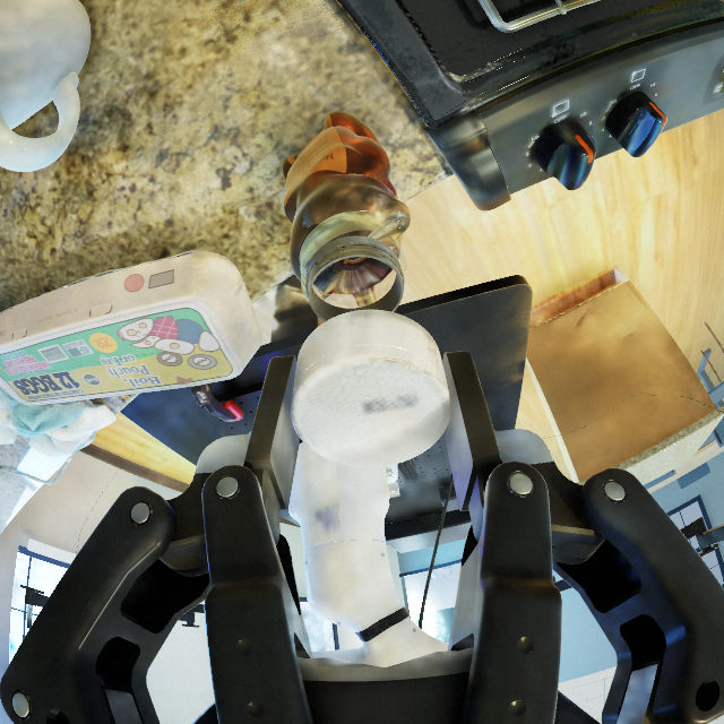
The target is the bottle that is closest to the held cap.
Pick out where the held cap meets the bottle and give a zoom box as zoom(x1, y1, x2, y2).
zoom(220, 200, 510, 490)
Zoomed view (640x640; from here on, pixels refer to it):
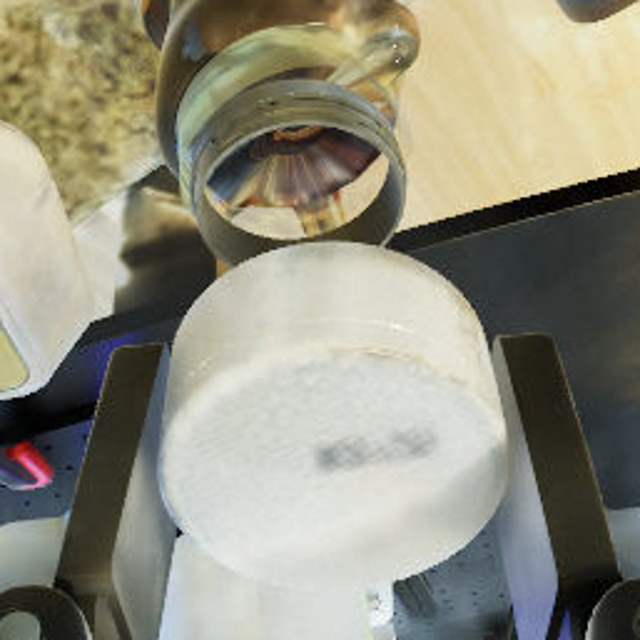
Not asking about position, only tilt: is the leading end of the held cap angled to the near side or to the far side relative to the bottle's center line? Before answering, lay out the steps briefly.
If it were straight, the held cap would be seen about 53° from end-on
It's seen about 39° from end-on
Its rear end leans 53 - 39 = 14° to the near side, so its leading end points to the far side
Answer: Far side
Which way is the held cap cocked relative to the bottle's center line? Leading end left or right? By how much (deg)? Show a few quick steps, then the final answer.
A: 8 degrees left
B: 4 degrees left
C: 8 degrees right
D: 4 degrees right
Leading end at (329, 379)
10 mm back along its center line: (332, 433)
If it were straight, that would be at (340, 445)
The difference has a component of 6.0 px left
At about 8.36 px/mm, that's 6.0 / 8.36 = 0.7 mm
Its rear end leans asin(0.7 / 10) = 4° that way, so its leading end points right
Answer: D
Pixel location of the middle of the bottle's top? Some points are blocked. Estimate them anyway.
(301, 208)
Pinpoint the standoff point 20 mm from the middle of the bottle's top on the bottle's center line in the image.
(316, 301)
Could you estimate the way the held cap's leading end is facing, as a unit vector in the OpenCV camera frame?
[-0.01, -0.61, 0.79]
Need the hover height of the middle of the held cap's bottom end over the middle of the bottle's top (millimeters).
33.5
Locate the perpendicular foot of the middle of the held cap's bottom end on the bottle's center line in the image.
(329, 378)
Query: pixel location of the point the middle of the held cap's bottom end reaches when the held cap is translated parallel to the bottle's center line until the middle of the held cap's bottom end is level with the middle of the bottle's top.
(302, 209)
